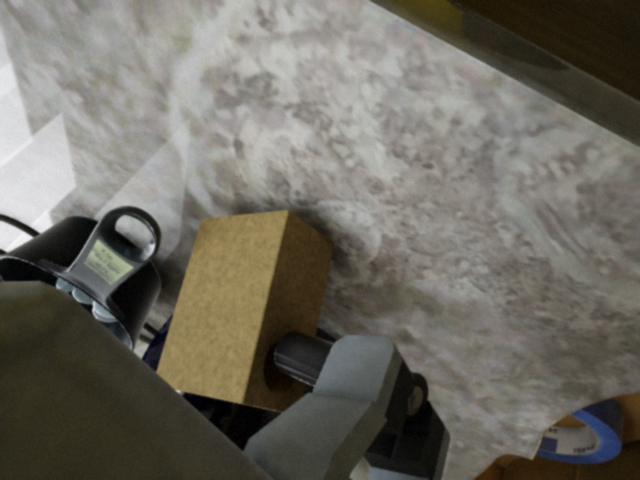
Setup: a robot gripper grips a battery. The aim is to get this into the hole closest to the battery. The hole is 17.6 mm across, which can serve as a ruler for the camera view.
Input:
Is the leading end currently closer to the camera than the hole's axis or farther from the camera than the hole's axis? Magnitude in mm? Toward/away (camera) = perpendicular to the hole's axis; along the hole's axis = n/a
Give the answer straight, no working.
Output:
0.5 mm farther

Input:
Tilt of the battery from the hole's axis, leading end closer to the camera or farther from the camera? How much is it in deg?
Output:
7° farther

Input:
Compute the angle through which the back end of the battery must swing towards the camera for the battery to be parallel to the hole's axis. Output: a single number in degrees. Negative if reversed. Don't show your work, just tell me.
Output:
-7

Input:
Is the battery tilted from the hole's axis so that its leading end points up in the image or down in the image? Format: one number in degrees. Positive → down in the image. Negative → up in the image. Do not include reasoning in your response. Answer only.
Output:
-10

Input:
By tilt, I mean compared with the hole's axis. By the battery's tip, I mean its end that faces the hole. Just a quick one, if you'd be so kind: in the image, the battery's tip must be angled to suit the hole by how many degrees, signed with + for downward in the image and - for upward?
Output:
+10°
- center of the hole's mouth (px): [281, 366]
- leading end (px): [289, 351]
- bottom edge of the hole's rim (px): [278, 394]
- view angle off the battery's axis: 44°
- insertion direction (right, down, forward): [-0.80, 0.04, 0.60]
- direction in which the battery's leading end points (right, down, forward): [-0.69, -0.10, 0.72]
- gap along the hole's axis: 2.1 mm
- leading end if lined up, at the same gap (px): [286, 367]
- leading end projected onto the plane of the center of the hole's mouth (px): [285, 350]
